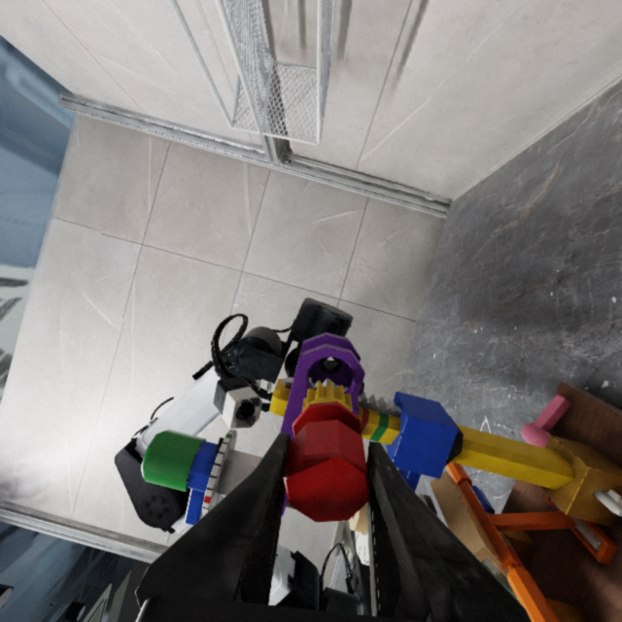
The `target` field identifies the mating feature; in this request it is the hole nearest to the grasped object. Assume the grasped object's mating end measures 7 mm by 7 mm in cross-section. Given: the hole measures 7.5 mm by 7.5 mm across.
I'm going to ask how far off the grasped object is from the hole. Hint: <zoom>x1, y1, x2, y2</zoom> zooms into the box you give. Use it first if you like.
<zoom>280, 330, 380, 430</zoom>
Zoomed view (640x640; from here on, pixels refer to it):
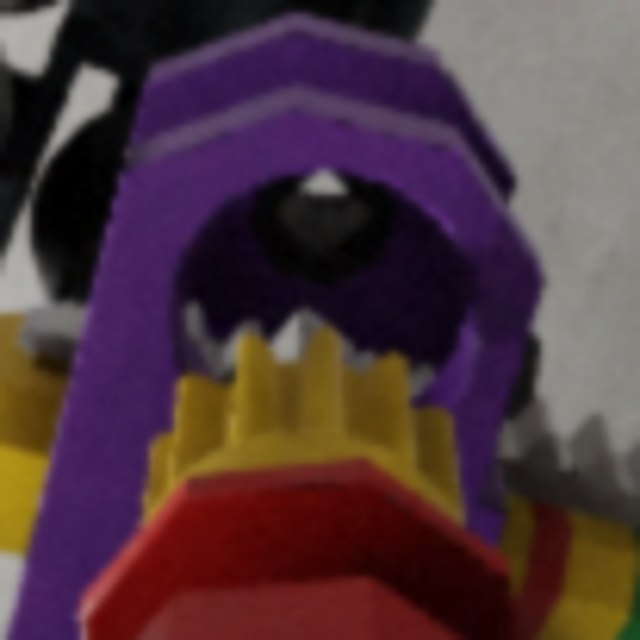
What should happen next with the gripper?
Swing the grasped object's back end 6 degrees towards the camera, pivoting on its leading end. Roll it 8 degrees clockwise, as seen from its back end. Shift the grasped object 1.8 mm right and 4.3 mm towards the camera. Then slide it straight in.
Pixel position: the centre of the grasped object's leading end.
(306, 335)
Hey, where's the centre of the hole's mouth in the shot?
(322, 215)
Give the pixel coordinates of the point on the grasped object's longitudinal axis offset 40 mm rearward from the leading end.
(304, 584)
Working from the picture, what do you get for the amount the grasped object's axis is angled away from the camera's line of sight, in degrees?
29 degrees
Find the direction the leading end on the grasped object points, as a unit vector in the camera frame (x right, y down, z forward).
[0.05, -0.28, 0.96]
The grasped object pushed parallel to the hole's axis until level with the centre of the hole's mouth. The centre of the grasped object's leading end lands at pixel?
(306, 254)
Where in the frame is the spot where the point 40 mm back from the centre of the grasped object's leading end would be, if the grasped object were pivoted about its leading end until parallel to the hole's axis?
(307, 538)
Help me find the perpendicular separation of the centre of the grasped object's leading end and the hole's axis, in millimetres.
4.7 mm
